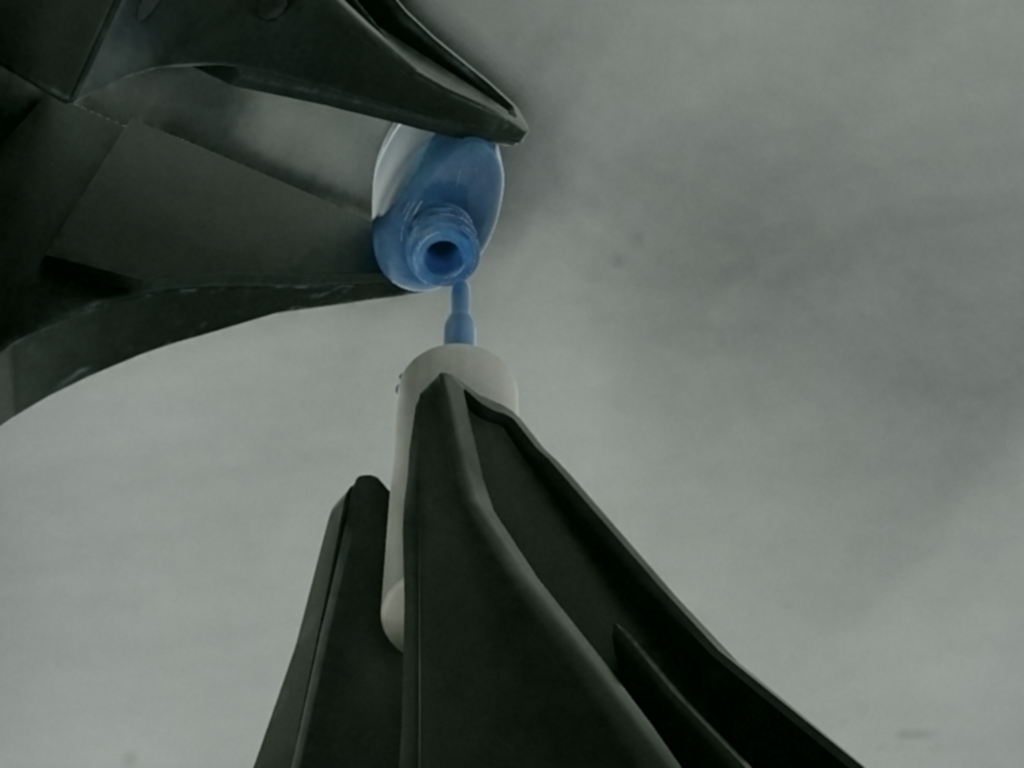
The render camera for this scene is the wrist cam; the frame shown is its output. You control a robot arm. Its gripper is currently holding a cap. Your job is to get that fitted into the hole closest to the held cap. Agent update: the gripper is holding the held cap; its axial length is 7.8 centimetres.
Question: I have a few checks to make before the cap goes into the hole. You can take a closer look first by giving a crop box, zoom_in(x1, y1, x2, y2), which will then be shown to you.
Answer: zoom_in(370, 220, 540, 390)
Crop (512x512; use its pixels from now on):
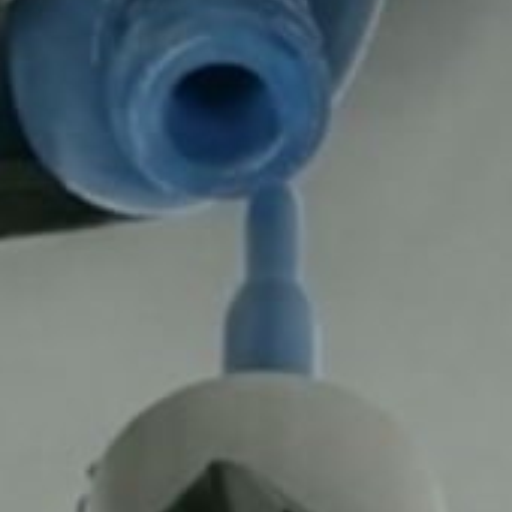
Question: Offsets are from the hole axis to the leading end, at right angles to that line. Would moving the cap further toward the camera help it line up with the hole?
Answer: Yes
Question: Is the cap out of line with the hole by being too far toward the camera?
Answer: No
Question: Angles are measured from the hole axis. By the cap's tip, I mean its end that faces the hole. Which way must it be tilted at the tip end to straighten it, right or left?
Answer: left
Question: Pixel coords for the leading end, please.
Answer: [274, 189]
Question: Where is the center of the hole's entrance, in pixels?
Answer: [221, 116]
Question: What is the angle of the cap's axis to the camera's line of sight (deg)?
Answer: 27
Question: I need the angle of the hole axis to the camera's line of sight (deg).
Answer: 25
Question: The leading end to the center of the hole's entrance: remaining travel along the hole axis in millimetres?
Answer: 6 mm
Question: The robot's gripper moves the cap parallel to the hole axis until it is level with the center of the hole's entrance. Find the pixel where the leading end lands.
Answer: [269, 143]
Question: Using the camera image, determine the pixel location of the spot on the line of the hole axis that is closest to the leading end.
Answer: [225, 161]
